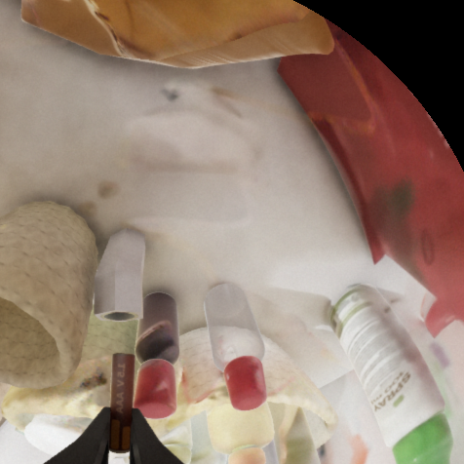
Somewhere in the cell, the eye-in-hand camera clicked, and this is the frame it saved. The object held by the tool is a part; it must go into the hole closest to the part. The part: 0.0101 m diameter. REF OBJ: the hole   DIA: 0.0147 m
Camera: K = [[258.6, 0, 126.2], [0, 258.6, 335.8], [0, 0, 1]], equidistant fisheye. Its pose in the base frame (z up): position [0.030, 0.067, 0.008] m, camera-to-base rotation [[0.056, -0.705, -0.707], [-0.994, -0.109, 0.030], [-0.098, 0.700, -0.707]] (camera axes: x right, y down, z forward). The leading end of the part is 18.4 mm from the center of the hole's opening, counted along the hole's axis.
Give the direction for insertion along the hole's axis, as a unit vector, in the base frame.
[0.59, 0.13, -0.80]

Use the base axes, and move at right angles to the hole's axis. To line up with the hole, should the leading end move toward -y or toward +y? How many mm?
+y, 2.0 mm

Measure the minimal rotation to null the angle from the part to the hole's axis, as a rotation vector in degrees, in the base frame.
[3, 1, 2]

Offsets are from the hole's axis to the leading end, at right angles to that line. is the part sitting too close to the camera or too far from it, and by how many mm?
too close to the camera, 6.7 mm

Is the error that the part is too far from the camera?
No

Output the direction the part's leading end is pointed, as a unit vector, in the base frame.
[0.61, 0.07, -0.79]

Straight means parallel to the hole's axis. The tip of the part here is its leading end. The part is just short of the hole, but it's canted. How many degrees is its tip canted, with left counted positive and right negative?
-3°

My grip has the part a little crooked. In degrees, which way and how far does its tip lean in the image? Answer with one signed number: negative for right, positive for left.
-3°
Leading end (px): x=123, y=354
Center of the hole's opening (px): x=119, y=316
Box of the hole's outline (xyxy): [103, 312, 135, 319]
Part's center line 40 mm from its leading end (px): x=119, y=443
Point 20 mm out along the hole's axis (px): x=119, y=358
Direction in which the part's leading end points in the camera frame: [0.04, -0.99, 0.13]
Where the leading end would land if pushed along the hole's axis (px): x=123, y=313
